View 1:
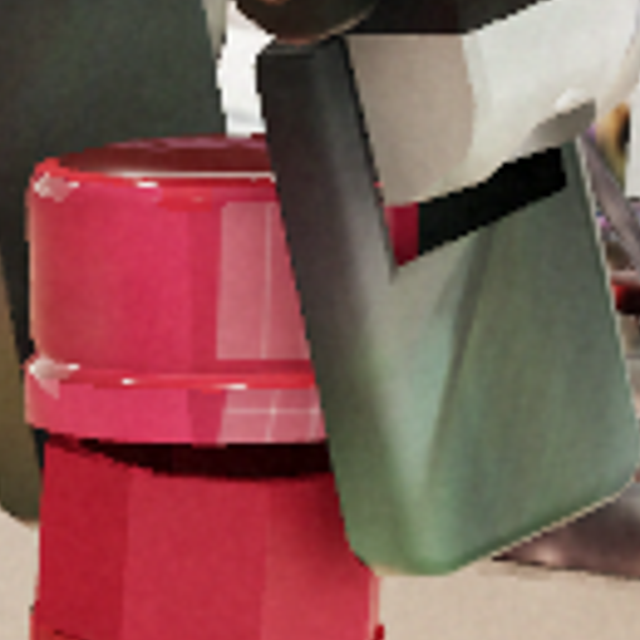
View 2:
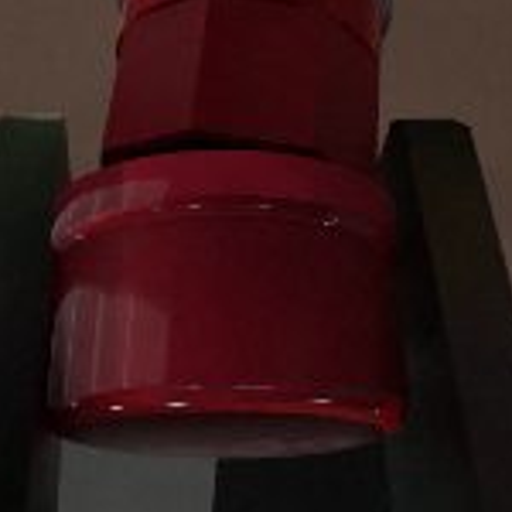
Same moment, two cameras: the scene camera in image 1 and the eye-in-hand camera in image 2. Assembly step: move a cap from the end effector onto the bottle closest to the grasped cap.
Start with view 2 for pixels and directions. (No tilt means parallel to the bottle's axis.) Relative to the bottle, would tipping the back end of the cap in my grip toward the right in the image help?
No

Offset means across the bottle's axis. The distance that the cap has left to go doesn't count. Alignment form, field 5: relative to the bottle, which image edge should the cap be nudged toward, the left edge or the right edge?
Right edge

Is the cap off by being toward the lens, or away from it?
Away from the lens, 1.6 mm.

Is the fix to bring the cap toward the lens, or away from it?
Toward the lens, 1.6 mm.
